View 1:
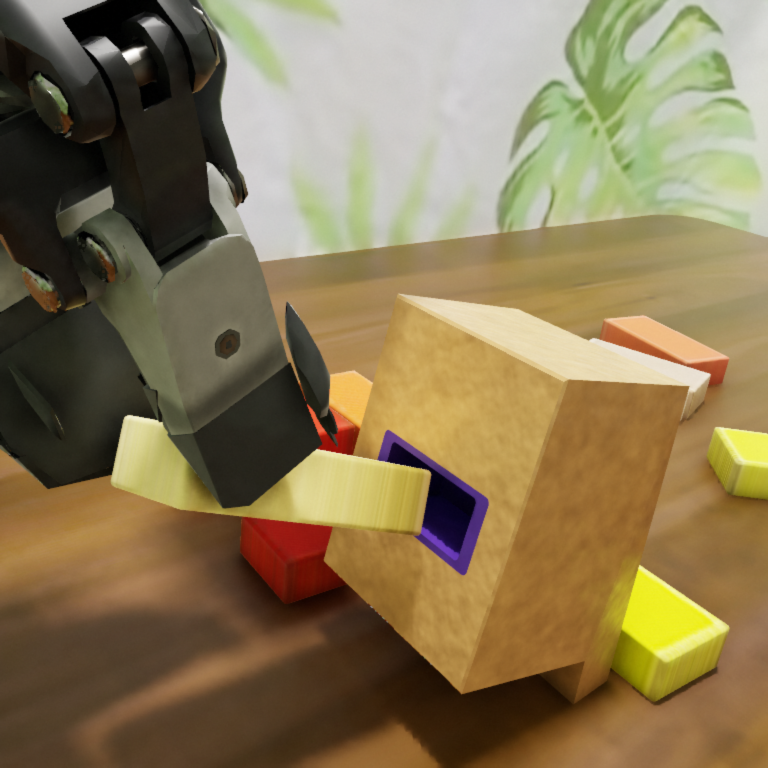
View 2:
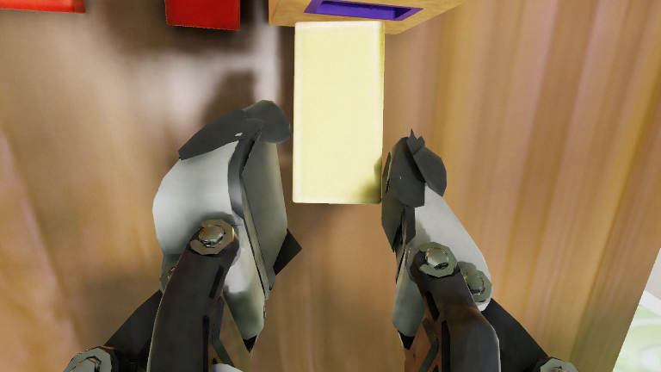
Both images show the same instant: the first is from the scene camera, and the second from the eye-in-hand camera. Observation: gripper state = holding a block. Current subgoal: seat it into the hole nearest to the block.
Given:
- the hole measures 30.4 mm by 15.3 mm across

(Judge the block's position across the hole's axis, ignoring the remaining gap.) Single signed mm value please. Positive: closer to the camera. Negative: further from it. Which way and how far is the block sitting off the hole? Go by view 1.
-6.9
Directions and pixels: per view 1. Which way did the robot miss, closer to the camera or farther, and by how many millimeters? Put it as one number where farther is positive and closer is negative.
+6.9 mm
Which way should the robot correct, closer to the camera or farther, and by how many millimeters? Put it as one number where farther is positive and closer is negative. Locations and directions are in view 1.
-6.9 mm
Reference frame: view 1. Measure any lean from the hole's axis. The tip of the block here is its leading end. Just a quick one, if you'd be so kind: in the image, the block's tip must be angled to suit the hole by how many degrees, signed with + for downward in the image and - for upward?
-9°
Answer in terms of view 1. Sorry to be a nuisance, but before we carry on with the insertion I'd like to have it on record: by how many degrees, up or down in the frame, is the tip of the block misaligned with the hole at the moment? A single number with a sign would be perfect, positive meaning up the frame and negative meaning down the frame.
-9°
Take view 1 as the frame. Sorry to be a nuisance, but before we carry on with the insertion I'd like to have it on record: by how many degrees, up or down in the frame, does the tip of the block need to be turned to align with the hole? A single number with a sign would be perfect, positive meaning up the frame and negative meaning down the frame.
+9°
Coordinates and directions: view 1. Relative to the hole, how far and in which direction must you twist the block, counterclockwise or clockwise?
Twist it 19° clockwise.
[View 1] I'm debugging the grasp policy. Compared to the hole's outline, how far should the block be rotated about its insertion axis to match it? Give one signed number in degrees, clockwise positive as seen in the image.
19°
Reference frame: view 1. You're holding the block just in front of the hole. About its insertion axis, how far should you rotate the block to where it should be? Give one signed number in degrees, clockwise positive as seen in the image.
+19°
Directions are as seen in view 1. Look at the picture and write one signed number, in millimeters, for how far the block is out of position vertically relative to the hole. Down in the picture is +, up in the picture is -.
-1.7 mm
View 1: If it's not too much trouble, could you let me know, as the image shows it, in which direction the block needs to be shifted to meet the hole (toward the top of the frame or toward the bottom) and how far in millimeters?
Toward the bottom of the frame, 1.7 mm
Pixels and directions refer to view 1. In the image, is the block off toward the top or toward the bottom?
Top
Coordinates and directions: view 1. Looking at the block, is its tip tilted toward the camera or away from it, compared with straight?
away
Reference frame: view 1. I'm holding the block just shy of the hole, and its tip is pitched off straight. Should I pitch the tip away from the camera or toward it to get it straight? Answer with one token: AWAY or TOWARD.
TOWARD
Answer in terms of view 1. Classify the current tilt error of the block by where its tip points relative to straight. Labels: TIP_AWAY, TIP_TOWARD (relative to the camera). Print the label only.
TIP_AWAY
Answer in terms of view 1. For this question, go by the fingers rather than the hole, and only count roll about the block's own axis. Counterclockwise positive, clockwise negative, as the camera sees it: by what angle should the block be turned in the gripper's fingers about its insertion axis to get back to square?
-3°
